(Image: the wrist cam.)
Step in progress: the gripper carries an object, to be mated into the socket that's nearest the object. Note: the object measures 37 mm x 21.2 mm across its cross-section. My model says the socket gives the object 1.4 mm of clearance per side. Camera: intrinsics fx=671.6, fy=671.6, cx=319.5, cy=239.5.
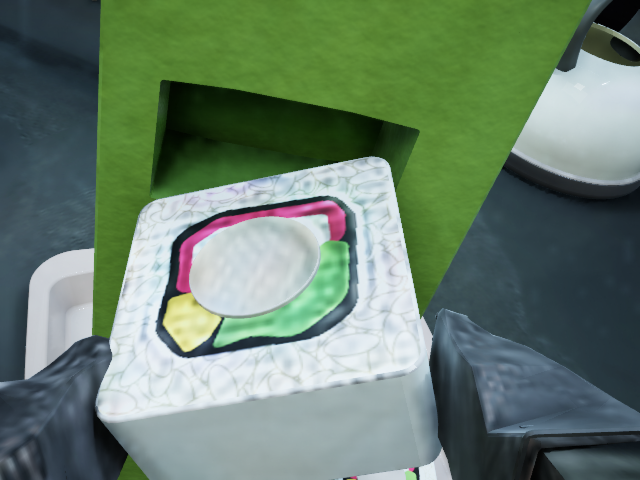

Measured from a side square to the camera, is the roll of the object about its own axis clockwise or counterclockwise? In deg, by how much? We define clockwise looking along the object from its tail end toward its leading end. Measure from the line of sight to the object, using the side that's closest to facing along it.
14.7° counterclockwise
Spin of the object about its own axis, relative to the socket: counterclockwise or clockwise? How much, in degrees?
26.2° counterclockwise
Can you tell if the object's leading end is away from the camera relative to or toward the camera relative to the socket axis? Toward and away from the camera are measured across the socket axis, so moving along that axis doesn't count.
away
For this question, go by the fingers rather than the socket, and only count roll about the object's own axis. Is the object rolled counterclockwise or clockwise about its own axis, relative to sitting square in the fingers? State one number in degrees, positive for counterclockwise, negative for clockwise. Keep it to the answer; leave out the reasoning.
11.4
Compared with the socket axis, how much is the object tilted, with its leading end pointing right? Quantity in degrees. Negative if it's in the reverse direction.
-0.6
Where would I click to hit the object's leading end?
(278, 226)
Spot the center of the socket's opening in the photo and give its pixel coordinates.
(280, 164)
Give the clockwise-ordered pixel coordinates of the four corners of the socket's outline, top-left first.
(161, 74), (422, 126), (376, 237), (148, 200)
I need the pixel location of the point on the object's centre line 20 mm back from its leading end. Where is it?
(278, 326)
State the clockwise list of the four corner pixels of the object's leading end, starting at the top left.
(143, 200), (383, 152), (402, 250), (189, 289)
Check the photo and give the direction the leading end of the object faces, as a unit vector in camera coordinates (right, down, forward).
[-0.04, -0.68, 0.73]
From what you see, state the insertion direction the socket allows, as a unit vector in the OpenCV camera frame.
[-0.03, -0.69, 0.73]
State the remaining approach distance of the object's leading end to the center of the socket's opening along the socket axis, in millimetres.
10 mm
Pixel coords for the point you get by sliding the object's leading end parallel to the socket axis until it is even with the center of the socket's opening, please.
(279, 187)
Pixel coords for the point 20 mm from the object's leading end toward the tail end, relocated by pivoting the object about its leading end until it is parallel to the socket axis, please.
(276, 327)
